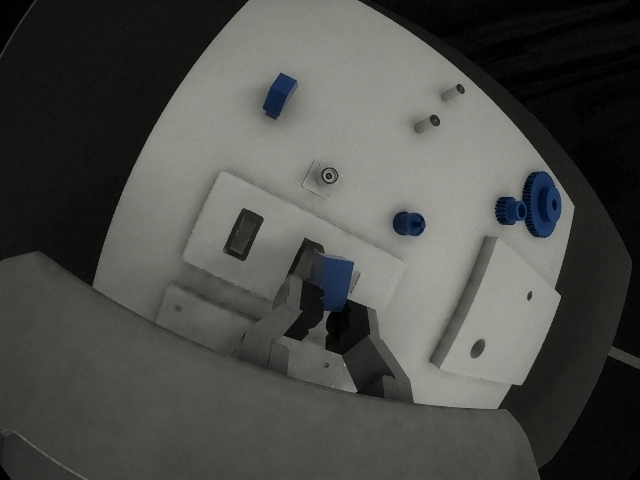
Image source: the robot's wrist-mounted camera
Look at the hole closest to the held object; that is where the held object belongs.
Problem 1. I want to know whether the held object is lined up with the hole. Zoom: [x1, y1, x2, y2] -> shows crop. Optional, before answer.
[270, 220, 370, 320]
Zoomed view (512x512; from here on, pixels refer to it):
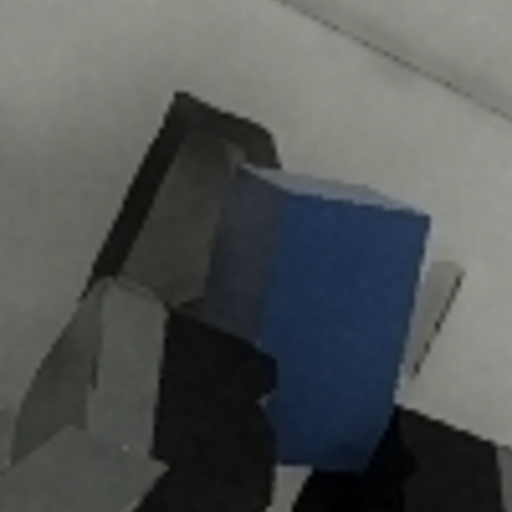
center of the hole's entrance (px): [194, 226]
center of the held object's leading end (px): [249, 271]
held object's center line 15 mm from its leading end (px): [292, 305]
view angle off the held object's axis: 18 degrees
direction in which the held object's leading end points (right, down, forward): [-0.25, -0.08, 0.97]
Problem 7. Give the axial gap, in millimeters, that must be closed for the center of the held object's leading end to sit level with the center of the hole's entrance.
Hard to tell when looking along the axis: about 0 to 14 mm. A look from the side would settle it.
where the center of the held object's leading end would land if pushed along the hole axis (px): [224, 249]
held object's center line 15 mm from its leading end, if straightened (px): [290, 306]
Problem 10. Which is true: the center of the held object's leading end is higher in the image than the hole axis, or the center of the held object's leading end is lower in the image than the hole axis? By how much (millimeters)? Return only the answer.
2.6 mm lower
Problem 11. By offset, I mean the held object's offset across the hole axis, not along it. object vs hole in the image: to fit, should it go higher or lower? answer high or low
high
